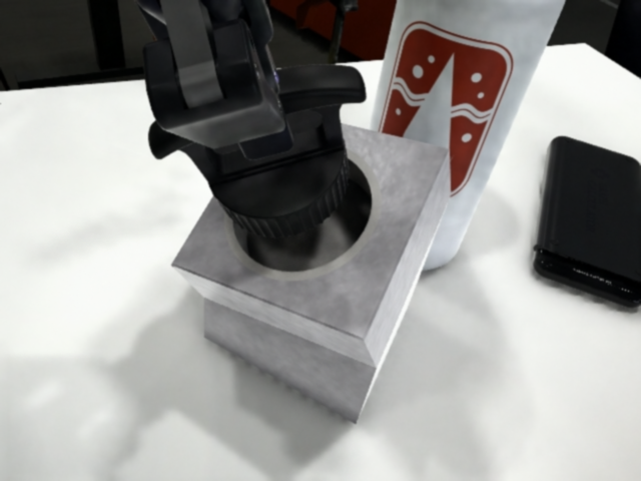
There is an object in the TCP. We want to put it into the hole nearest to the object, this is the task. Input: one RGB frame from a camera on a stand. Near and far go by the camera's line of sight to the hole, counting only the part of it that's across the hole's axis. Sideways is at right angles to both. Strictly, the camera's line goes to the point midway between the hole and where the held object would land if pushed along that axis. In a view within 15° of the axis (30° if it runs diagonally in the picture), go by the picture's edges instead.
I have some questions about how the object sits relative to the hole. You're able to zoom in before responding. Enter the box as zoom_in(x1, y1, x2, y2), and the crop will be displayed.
zoom_in(120, 40, 440, 360)
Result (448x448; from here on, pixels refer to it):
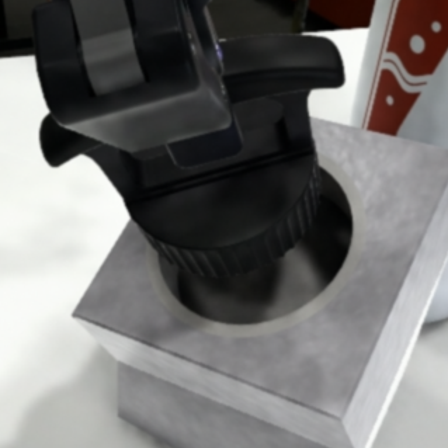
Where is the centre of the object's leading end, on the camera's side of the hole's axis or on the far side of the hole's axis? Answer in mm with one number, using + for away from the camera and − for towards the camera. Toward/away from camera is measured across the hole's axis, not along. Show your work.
Leading end at [229, 194], hole at [253, 233]
Gap along the axis ≈ 3.9 mm
Pushed straight in, it lands at [232, 200]
Its miss has a component of 38.7 px away from the camera
Scale that way ≈ 2.21 px/mm
Offset = 38.7 / 2.21 = 17.5 mm
So: 17.5
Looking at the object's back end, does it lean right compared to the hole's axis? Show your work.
Leading end at [229, 194]
20 mm back along its center line: [216, 164]
If it were straight, that would be at [213, 162]
The difference has a component of 1.6 px right
At about 2.9 px/mm, that's 1.6 / 2.9 = 0.6 mm
Its back end leans asin(0.6 / 20) = 2° that way, so its leading end points left
So: Yes
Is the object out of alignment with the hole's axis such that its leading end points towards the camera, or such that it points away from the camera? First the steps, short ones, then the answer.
If it were straight, the object would be seen about 38° from end-on
It's seen about 34° from end-on
Its back end leans 38 - 34 = 4° towards the camera, so its leading end points away from the camera
So: Away
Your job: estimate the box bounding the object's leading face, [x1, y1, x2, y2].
[140, 118, 321, 278]
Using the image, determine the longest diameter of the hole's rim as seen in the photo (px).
200
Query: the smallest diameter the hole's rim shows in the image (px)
164
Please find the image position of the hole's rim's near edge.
[291, 313]
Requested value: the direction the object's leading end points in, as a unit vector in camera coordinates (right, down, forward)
[0.16, 0.42, 0.89]
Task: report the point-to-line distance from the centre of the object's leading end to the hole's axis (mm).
17.6
